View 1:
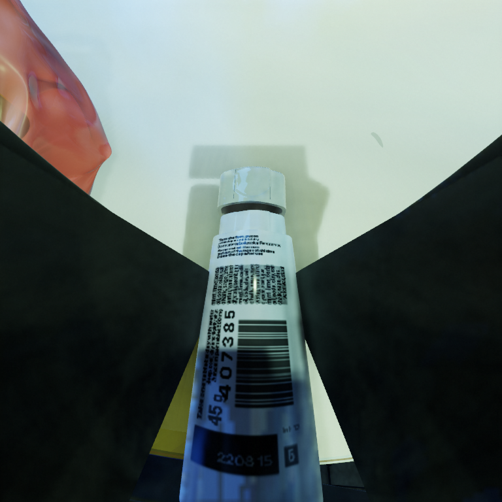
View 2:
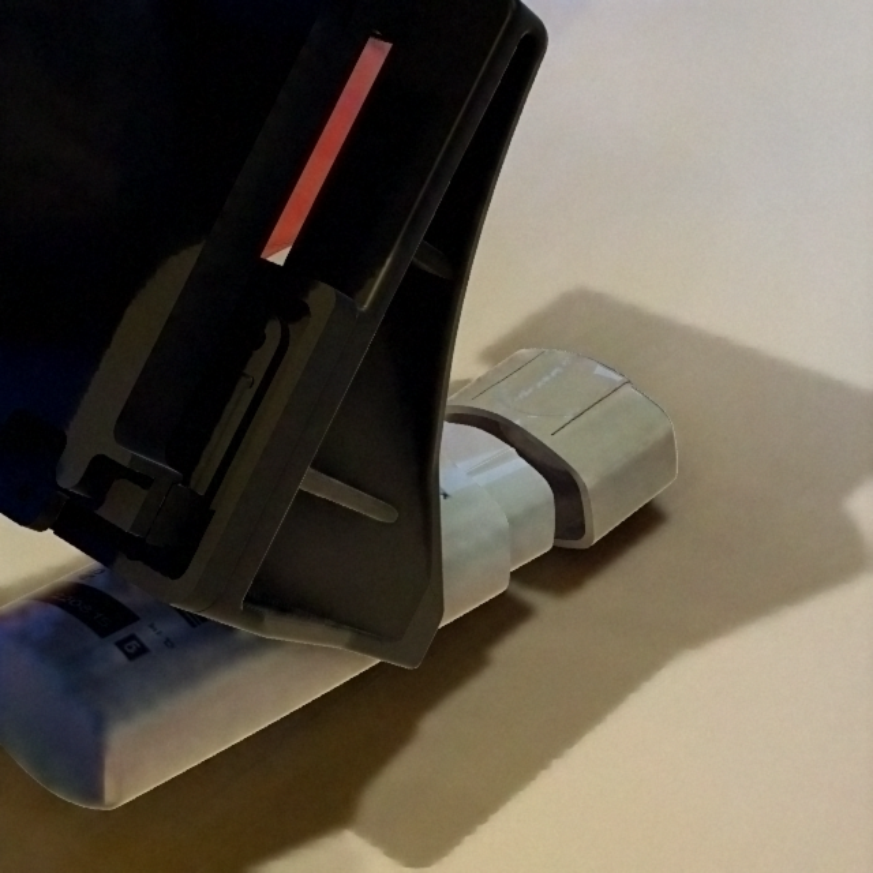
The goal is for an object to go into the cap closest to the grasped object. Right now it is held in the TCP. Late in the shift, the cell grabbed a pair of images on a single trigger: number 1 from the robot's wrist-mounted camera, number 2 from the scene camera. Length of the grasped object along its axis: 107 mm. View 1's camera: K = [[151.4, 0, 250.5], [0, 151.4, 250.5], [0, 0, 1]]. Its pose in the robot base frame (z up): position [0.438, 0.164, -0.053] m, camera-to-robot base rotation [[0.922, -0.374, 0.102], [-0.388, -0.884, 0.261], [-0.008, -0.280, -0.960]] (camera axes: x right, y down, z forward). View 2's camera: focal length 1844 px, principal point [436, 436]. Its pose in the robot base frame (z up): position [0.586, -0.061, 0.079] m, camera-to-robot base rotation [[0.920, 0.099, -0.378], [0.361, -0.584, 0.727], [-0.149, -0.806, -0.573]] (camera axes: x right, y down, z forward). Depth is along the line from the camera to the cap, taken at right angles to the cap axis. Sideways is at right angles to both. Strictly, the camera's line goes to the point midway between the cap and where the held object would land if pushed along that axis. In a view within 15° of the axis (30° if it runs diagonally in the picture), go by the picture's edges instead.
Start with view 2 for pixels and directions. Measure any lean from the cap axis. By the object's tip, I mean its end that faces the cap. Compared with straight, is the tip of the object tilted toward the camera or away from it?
The tip is tilted 8° away from the camera.
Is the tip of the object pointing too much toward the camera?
No
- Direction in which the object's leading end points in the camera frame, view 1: [0.01, -0.89, 0.45]
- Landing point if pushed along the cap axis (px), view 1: [252, 211]
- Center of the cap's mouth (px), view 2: [510, 475]
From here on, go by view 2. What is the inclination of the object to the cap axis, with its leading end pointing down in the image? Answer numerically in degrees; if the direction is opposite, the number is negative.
7
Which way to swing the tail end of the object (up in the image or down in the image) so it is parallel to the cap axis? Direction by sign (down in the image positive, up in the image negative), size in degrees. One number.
7
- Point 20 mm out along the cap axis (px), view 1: [251, 241]
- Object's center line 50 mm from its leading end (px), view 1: [252, 305]
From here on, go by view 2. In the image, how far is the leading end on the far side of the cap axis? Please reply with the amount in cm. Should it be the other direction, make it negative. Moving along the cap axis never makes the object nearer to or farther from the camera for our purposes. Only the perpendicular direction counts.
-0.3
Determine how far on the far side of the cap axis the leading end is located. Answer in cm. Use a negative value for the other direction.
-0.3
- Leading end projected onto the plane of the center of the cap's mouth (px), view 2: [510, 462]
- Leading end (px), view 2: [480, 484]
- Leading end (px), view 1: [252, 223]
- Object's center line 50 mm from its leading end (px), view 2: [291, 582]
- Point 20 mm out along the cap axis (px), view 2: [441, 526]
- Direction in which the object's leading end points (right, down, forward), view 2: [0.71, -0.34, 0.62]
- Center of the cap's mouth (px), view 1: [251, 214]
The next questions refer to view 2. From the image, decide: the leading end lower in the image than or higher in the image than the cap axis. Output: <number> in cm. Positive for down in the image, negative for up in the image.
-0.2
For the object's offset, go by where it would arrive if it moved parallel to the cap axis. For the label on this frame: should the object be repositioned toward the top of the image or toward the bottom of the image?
Bottom
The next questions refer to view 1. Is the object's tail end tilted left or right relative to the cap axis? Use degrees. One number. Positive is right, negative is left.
1
